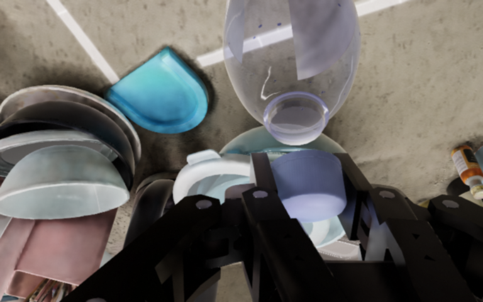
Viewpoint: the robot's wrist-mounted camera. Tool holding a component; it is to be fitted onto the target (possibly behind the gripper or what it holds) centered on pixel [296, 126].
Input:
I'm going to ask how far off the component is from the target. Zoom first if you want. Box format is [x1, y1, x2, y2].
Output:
[220, 90, 370, 240]
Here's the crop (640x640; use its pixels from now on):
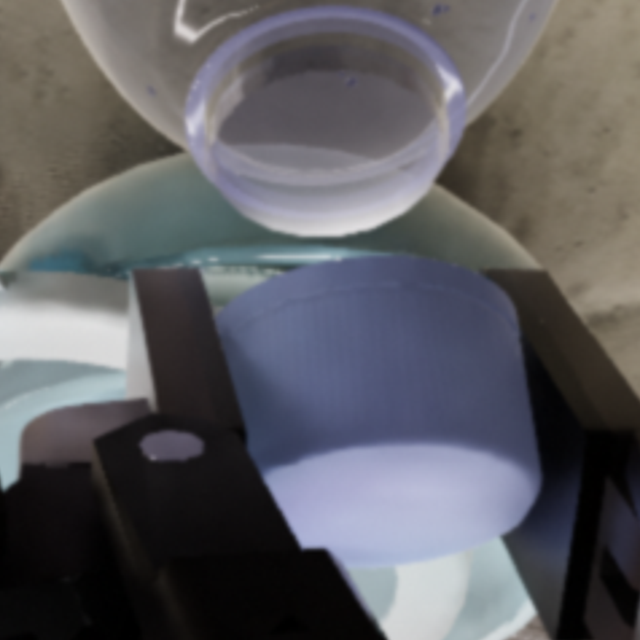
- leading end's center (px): [358, 336]
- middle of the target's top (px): [326, 157]
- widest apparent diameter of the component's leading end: 313 px
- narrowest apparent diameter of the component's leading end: 151 px
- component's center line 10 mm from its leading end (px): [369, 429]
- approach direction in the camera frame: [0.04, -0.74, 0.67]
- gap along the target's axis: 25 mm
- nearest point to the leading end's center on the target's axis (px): [340, 333]
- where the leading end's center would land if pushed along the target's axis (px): [342, 160]
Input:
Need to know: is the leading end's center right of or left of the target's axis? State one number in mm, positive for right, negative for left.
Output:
+2
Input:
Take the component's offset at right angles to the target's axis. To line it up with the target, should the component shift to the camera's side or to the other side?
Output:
the camera's side
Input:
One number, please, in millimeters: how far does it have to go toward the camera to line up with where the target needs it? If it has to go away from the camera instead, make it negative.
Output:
+1 mm
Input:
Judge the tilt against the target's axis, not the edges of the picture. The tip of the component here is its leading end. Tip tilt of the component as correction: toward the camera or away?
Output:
As correction, the tip should be tilted 10.8° away from the camera.
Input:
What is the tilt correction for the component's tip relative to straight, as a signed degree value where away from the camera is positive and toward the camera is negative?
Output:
+10.8°
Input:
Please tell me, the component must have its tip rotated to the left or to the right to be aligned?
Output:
To the right.
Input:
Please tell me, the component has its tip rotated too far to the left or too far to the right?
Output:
Too far to the left.
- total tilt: 10.9°
